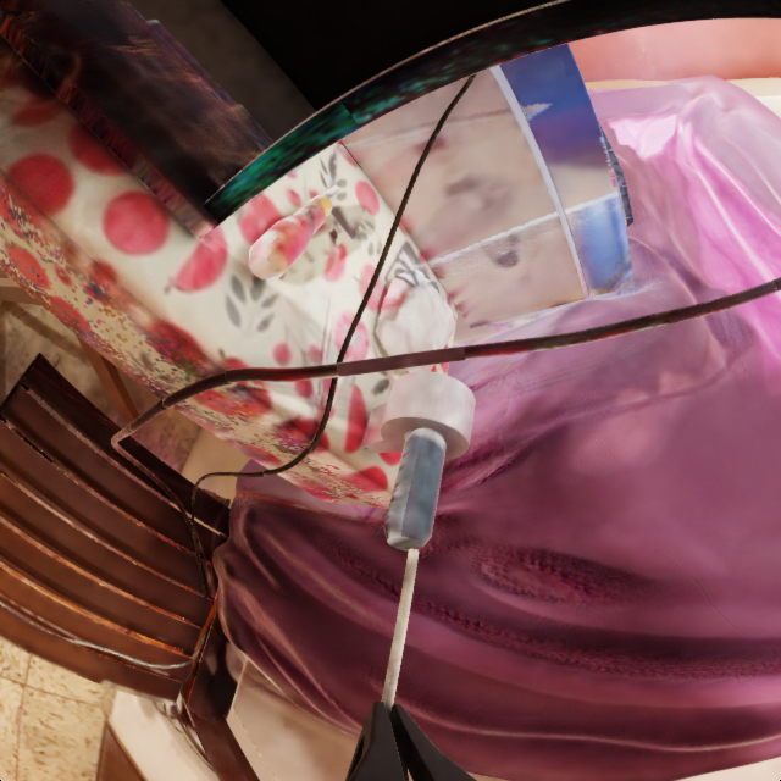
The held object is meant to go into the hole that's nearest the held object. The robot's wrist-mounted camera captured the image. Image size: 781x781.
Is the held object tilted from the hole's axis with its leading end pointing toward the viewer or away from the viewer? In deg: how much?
12° away
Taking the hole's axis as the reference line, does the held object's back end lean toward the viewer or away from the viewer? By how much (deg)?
12° toward
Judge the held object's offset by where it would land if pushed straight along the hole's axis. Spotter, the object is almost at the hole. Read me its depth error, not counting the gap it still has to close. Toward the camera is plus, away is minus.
+10.7 mm
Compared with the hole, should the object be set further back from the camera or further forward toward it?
Further back
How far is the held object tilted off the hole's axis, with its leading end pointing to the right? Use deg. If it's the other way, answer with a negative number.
-2
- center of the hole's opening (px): (423, 440)
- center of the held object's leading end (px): (427, 437)
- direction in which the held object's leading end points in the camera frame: [0.19, -0.68, 0.71]
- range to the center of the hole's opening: 21.7 cm
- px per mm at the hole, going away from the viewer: 0.8
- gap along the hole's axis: 2.9 mm
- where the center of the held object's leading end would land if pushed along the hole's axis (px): (428, 432)
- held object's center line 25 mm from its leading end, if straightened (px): (417, 479)
